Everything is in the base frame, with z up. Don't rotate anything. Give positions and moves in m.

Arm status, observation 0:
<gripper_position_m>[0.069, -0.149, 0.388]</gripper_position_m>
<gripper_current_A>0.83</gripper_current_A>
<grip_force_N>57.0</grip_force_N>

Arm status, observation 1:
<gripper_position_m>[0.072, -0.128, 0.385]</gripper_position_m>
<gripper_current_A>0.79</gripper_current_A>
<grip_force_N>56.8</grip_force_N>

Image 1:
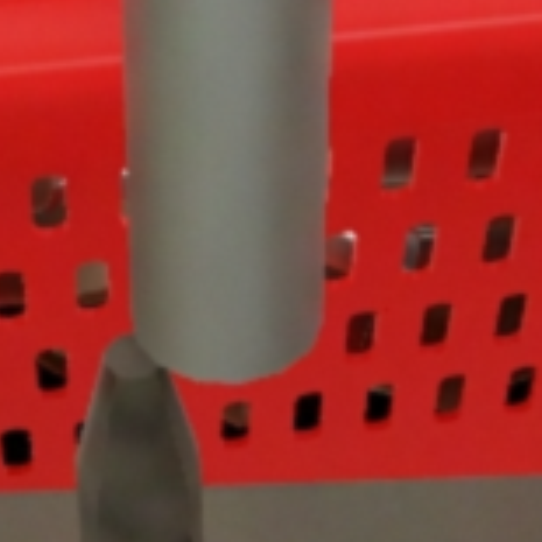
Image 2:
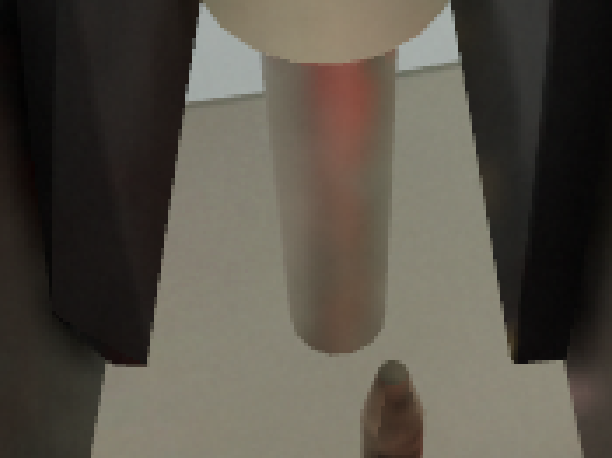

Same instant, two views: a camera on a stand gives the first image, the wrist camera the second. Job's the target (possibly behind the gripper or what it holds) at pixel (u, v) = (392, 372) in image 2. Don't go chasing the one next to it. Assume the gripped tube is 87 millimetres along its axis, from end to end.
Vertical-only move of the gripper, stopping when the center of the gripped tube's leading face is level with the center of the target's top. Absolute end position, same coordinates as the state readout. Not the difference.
[0.072, -0.128, 0.375]
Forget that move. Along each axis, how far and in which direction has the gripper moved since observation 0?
[0.003, 0.021, -0.003]
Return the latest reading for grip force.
56.8 N
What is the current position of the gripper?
[0.072, -0.128, 0.385]
